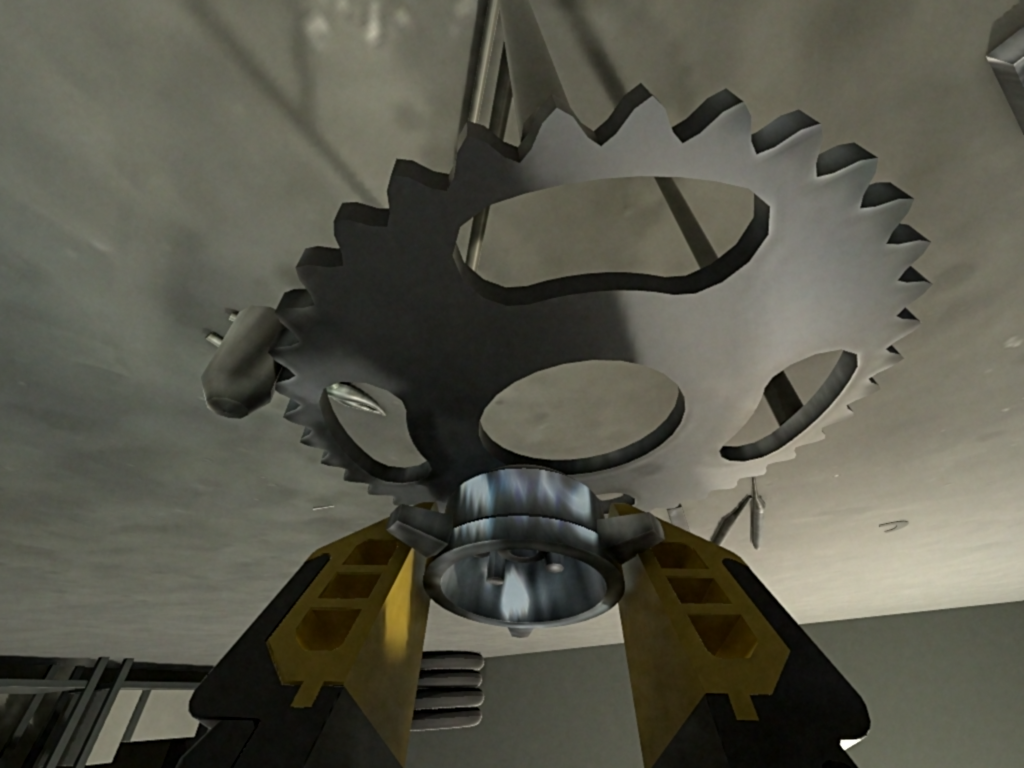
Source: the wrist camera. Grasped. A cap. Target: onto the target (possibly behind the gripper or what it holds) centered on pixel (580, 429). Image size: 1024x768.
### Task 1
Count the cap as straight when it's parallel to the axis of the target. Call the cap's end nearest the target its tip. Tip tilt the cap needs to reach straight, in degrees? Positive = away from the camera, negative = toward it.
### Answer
-11°
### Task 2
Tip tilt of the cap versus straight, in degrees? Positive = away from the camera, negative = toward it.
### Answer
+11°
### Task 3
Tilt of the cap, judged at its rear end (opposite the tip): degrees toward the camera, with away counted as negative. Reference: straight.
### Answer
11°
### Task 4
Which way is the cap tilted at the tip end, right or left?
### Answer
Right
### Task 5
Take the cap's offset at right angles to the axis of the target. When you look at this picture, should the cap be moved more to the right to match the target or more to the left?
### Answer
right
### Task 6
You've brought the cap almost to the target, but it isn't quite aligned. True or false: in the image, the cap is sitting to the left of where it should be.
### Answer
True
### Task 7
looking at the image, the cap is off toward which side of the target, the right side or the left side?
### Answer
the left side
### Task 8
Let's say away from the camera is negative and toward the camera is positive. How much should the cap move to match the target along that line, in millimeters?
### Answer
+31 mm
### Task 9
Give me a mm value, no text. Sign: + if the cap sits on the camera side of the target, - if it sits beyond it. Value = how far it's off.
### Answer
-31
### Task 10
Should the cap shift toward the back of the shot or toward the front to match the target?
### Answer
Toward the front
